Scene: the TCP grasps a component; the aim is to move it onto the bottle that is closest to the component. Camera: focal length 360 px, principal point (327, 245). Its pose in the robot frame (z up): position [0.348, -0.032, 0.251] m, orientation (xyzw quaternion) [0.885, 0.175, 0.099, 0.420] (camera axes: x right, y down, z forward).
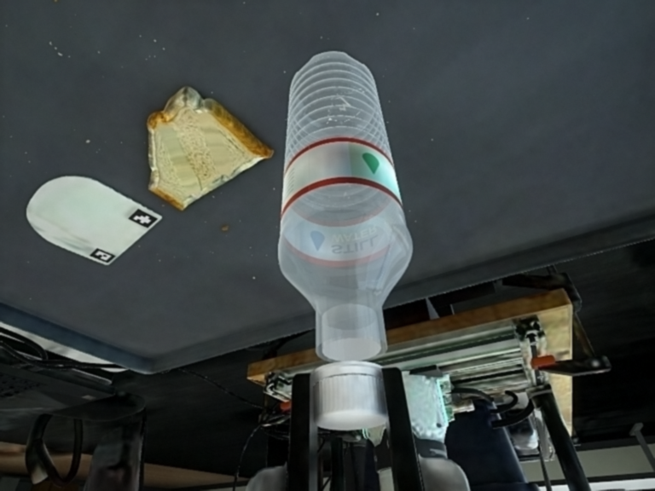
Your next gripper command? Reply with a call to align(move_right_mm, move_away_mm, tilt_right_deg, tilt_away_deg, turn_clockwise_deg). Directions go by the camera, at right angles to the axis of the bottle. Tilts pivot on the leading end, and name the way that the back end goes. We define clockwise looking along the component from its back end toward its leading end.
align(1.8, -0.1, 0, -1, 0)
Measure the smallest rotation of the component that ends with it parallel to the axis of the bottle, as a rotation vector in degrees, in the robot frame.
[-1, -1, 0]
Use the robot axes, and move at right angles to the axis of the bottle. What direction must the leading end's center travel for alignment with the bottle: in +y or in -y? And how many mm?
0.9 mm +y
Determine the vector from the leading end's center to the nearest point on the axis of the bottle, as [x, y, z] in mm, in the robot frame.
[1.6, 0.9, 0.0]
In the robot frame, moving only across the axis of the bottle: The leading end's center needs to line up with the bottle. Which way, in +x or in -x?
+x
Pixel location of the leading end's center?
(348, 373)
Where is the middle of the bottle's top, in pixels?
(351, 350)
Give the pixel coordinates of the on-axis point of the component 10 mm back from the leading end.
(350, 402)
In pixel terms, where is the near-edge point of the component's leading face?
(346, 359)
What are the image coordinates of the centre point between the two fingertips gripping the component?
(348, 380)
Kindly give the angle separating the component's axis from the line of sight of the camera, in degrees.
72
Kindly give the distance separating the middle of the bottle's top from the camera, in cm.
14.1 cm
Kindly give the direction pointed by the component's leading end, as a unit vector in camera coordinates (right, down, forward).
[-0.03, -0.79, 0.61]
